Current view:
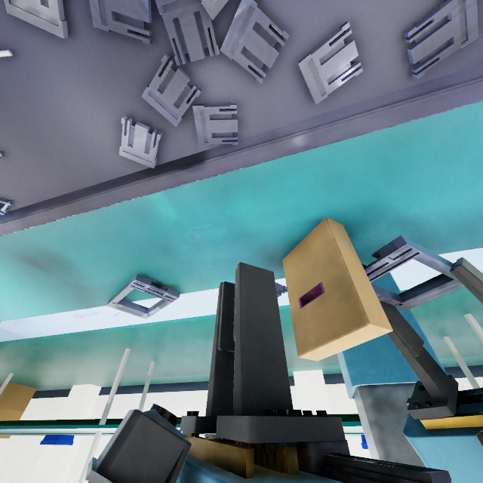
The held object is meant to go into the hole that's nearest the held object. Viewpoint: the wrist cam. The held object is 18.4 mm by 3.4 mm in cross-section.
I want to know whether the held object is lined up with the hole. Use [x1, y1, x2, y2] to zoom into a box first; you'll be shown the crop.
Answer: [240, 250, 340, 350]
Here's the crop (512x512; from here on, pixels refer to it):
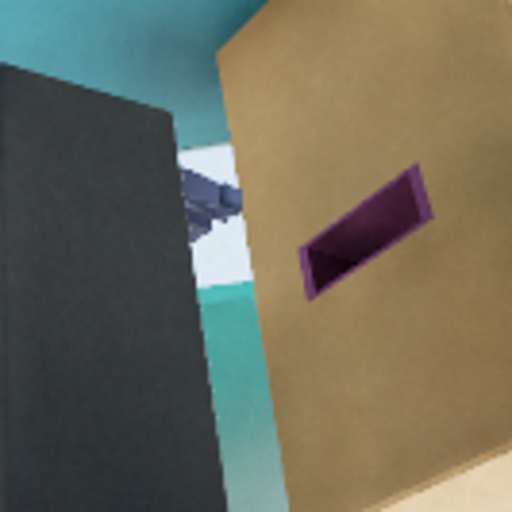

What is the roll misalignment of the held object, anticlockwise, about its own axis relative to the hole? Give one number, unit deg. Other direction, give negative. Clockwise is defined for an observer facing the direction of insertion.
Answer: -7

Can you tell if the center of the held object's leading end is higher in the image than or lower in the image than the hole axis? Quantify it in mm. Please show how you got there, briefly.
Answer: Leading end at (199, 227), hole at (360, 234)
Gap along the axis ≈ 26.9 mm
Pushed straight in, it lands at (361, 274)
Its miss has a component of 38.1 px toward the bottom of the picture
Scale that way ≈ 7.22 px/mm
Offset = 38.1 / 7.22 = 5.3 mm
Answer: Lower, 5.3 mm

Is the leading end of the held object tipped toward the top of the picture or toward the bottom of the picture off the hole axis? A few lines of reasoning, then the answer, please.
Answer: Leading end at (199, 227)
10 mm back along its center line: (135, 199)
If it were straight, that would be at (134, 208)
The difference has a component of 8.6 px toward the top of the picture
At about 7.87 px/mm, that's 8.6 / 7.87 = 1.1 mm
Its back end leans asin(1.1 / 10) = 6° that way, so its leading end points toward the bottom of the picture
Answer: Down

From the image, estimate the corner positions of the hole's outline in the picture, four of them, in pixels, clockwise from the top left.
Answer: (306, 247), (408, 172), (422, 220), (315, 293)

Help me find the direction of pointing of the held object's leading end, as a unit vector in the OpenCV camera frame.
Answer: [0.87, 0.42, 0.25]
